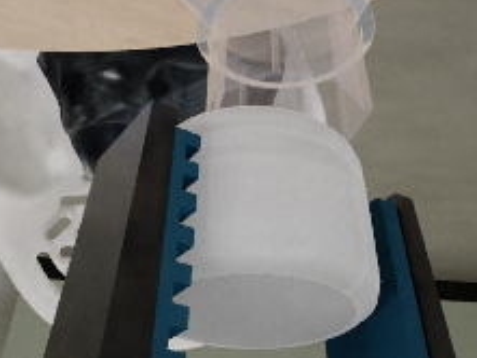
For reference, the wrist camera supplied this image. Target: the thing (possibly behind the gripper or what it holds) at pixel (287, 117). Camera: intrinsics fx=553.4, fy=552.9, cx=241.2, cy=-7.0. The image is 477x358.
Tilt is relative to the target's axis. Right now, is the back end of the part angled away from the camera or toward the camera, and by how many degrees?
Toward the camera, 4 degrees
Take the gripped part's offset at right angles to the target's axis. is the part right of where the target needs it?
no
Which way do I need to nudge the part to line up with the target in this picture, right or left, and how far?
Right, 5.9 mm
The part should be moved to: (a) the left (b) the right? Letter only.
b
